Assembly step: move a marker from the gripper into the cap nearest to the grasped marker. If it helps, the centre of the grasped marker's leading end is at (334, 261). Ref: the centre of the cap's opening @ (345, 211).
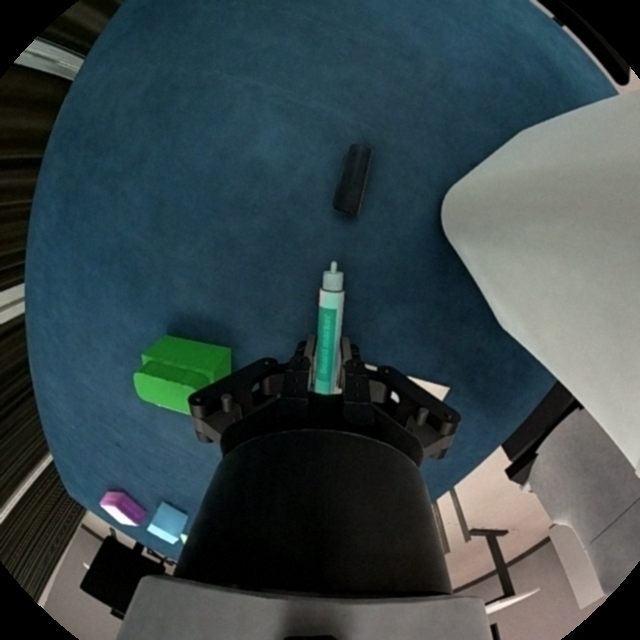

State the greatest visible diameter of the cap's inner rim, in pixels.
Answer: 22 px

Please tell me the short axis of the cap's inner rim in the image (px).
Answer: 1 px

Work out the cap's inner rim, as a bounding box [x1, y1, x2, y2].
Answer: [334, 209, 356, 214]

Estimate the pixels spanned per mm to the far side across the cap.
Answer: 0.1

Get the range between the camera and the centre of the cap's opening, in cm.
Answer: 17.9 cm

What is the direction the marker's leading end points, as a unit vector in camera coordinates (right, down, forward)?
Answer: [0.05, -0.94, -0.33]

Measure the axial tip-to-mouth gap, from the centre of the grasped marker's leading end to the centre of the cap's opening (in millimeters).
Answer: 33.1 mm

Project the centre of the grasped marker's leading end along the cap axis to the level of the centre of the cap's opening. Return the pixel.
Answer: (346, 211)

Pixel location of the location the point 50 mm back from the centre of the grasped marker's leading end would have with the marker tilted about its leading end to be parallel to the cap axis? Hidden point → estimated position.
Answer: (317, 330)

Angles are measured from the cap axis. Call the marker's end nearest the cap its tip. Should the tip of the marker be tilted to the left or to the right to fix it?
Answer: The tip should be tilted to the right.

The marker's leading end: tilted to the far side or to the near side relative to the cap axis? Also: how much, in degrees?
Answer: Far side, 2°
